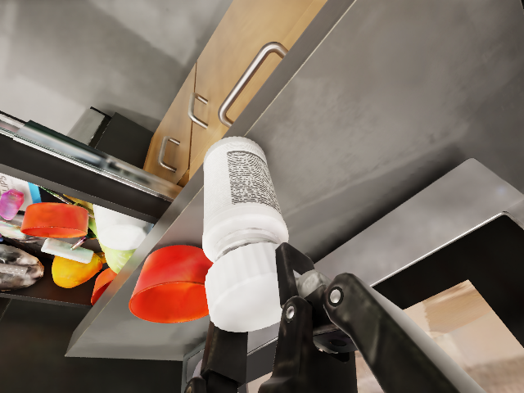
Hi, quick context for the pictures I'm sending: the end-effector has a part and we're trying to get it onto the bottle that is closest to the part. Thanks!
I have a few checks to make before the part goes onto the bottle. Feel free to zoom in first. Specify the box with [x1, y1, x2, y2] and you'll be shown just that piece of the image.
[160, 190, 320, 350]
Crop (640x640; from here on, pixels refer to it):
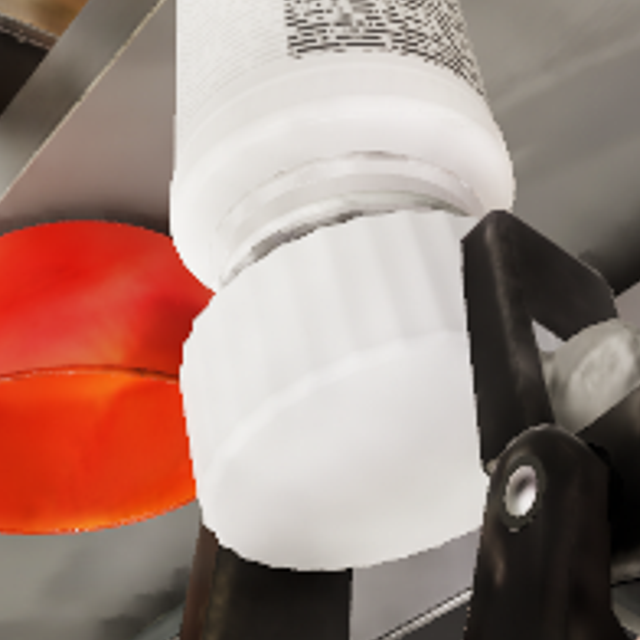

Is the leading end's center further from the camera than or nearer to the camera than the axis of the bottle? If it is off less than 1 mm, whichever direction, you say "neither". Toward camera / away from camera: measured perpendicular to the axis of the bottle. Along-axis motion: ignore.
neither

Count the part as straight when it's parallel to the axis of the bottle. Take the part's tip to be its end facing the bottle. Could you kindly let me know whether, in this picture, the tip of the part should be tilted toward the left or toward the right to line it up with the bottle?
The tip should be tilted toward the right.

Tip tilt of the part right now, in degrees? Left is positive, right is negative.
+6°

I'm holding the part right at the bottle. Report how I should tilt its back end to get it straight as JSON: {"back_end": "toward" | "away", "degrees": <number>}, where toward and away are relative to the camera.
{"back_end": "away", "degrees": 5}

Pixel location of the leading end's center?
[367, 339]

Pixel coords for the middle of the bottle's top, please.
[357, 301]

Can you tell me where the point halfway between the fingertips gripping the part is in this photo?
[399, 360]

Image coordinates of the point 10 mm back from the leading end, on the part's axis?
[385, 402]

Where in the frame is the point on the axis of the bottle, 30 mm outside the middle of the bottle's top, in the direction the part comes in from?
[389, 516]

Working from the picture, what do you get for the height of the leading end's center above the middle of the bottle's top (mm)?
6.0

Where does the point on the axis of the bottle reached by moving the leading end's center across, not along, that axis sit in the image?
[363, 338]

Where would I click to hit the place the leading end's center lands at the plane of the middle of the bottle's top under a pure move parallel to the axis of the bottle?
[361, 301]
